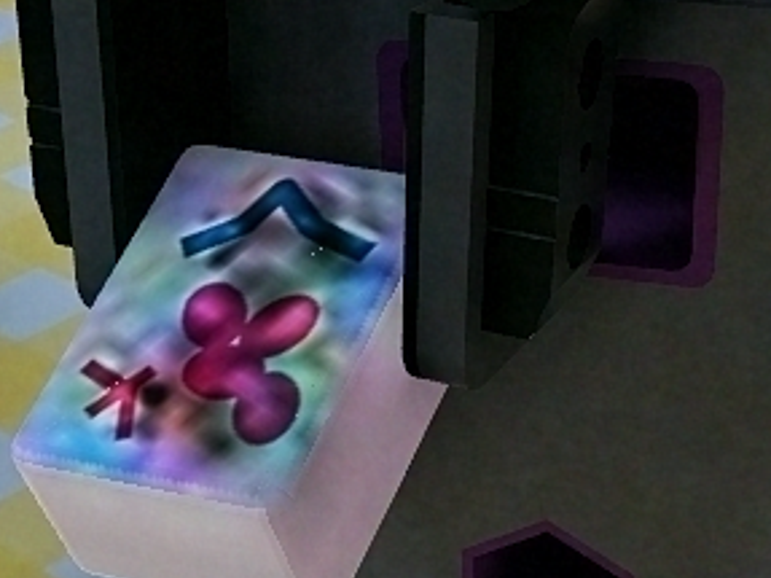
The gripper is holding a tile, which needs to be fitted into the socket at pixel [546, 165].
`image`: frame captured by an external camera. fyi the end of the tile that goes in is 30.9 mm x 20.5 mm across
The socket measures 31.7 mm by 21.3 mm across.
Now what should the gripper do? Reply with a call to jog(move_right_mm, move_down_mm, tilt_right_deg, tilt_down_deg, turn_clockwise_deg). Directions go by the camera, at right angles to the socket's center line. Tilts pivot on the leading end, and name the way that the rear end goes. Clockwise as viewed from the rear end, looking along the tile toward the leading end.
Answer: jog(19.9, -5.1, 7, -22, 3)
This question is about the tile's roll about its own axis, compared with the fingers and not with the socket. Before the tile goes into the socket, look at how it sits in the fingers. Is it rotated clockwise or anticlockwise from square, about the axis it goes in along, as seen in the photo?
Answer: It's rotated anticlockwise from square.
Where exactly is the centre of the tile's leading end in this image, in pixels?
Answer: (340, 223)
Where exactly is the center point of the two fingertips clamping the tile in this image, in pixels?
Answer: (312, 261)
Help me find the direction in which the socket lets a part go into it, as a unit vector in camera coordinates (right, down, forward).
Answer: [0.28, -0.56, 0.78]
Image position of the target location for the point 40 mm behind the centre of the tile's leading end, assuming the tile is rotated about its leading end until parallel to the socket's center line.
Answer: (193, 412)
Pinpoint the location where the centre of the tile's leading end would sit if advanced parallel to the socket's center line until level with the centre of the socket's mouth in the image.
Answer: (368, 187)
